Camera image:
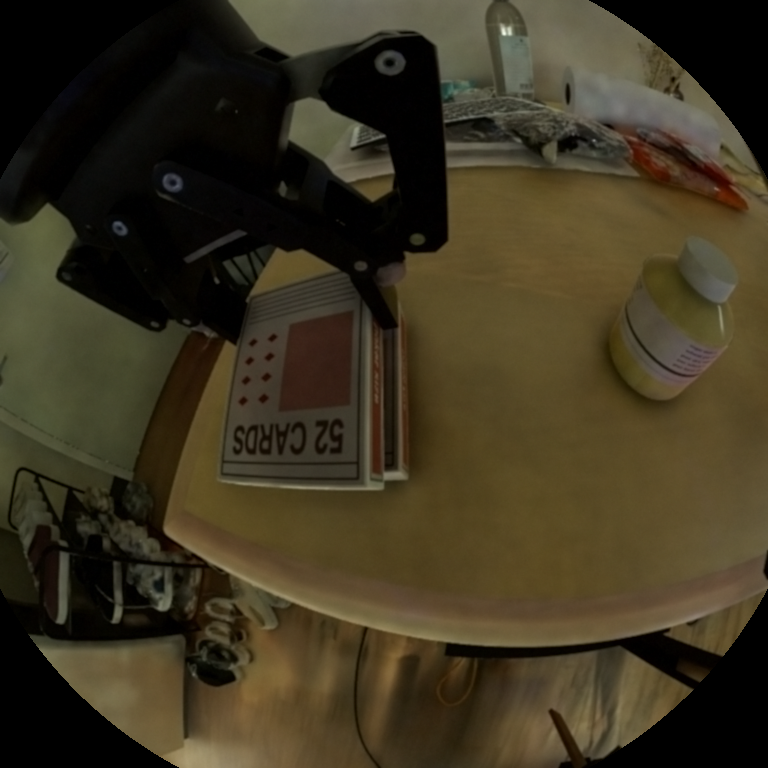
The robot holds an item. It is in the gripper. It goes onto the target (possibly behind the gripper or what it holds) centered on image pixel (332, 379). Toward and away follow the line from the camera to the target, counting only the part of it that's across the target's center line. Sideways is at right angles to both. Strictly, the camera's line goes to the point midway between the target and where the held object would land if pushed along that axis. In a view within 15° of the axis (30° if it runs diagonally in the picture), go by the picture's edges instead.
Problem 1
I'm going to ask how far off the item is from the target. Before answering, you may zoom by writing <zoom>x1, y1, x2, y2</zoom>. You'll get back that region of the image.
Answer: <zoom>120, 280, 500, 660</zoom>
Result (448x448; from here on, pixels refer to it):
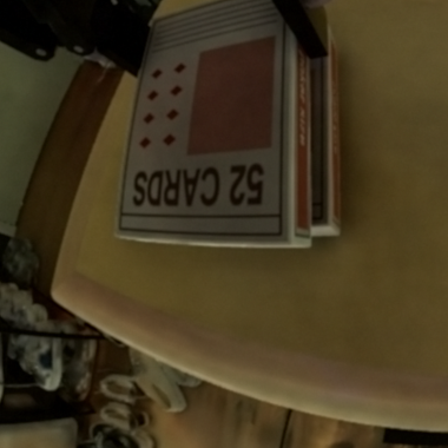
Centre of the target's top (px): (251, 117)
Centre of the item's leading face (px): (225, 121)
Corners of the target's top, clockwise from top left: (201, 46), (329, 22), (331, 227), (167, 227)
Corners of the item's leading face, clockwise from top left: (174, 39), (309, 7), (312, 247), (147, 241)
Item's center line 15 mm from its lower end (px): (204, 105)
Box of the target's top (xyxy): [167, 22, 331, 227]
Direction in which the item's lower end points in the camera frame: [0.28, 0.35, 0.89]
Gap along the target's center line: 12.8 mm
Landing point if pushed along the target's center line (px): (239, 136)
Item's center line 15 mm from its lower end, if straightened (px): (206, 100)
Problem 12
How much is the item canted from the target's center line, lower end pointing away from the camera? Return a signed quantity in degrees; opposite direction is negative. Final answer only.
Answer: 4
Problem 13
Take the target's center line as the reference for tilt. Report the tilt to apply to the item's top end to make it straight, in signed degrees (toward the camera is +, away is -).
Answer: -4°
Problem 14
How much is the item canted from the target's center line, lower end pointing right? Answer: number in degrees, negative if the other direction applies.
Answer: 6
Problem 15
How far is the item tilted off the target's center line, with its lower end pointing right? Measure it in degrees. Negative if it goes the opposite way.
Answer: 6
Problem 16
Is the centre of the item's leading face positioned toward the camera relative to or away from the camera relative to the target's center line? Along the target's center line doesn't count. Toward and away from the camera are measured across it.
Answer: Toward
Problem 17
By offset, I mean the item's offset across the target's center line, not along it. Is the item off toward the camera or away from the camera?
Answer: toward the camera
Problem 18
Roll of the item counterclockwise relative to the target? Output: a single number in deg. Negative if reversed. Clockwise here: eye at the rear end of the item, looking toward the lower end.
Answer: 0
